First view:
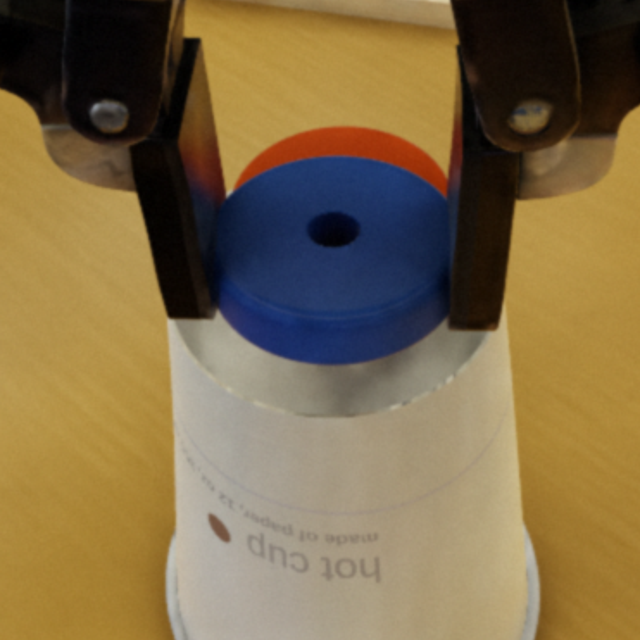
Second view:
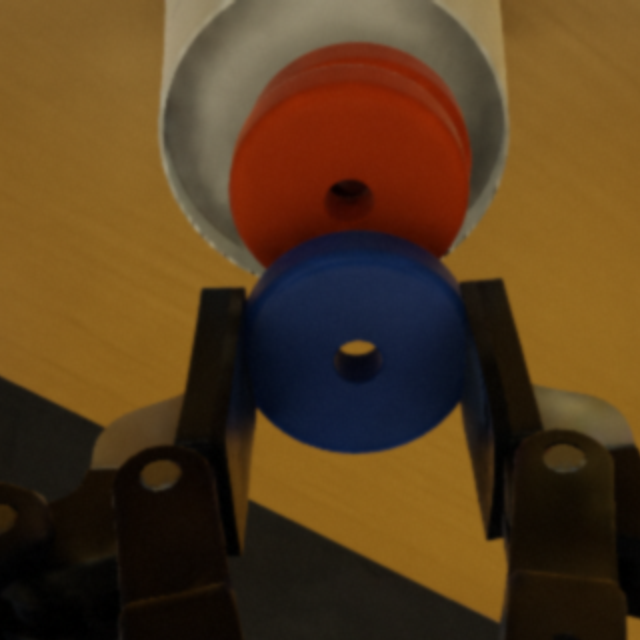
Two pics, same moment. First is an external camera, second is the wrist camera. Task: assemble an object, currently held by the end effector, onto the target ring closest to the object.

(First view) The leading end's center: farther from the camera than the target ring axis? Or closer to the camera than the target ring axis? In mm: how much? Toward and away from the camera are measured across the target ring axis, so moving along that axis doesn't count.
Closer, 21.4 mm

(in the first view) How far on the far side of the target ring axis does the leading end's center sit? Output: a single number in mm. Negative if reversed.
-21.4

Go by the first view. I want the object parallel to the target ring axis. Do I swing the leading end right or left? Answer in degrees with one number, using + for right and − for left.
1

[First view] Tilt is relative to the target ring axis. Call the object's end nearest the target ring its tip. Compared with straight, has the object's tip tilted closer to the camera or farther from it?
Closer to the camera.

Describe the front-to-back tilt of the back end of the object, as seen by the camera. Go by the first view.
Leaning away from the camera
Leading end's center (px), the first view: (335, 278)
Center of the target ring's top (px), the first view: (340, 196)
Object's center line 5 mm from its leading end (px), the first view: (334, 253)
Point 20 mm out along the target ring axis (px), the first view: (336, 105)
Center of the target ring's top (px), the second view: (349, 202)
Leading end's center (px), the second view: (356, 330)
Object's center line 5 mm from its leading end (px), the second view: (357, 346)
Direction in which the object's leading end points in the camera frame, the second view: [-0.03, -0.53, 0.85]
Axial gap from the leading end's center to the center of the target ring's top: 4.2 mm
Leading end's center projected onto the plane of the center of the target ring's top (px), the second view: (355, 316)
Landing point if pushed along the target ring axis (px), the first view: (336, 296)
